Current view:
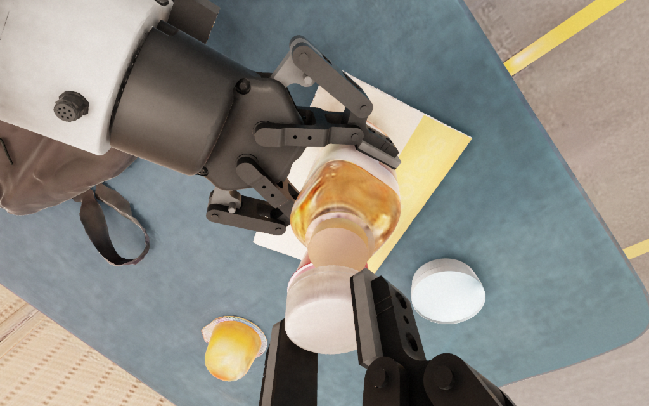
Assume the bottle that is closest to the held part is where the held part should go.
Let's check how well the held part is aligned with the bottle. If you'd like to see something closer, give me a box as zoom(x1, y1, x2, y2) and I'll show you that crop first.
zoom(260, 180, 450, 370)
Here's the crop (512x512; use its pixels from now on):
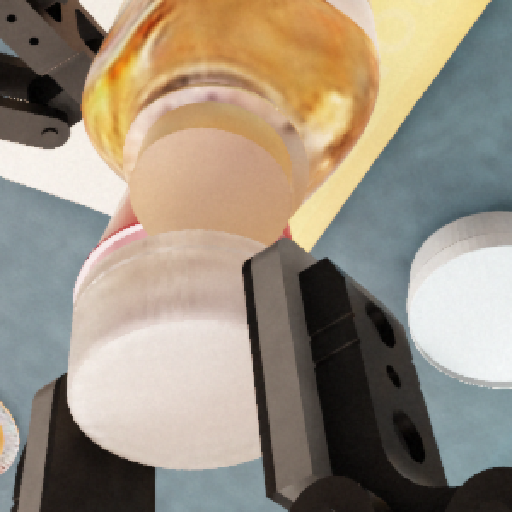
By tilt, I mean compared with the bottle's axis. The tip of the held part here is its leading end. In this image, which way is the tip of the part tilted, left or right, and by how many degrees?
Left, 10 degrees
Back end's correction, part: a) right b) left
b
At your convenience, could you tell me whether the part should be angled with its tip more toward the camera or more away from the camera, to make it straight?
Away
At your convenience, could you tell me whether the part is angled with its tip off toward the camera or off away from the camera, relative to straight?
Toward
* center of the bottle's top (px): (210, 199)
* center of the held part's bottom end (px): (191, 311)
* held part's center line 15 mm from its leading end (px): (195, 392)
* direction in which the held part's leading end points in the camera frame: [-0.02, -0.59, 0.81]
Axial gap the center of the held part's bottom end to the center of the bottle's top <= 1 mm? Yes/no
no
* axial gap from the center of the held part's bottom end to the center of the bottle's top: 30.5 mm
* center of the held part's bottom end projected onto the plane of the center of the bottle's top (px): (210, 199)
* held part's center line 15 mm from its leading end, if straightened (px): (179, 382)
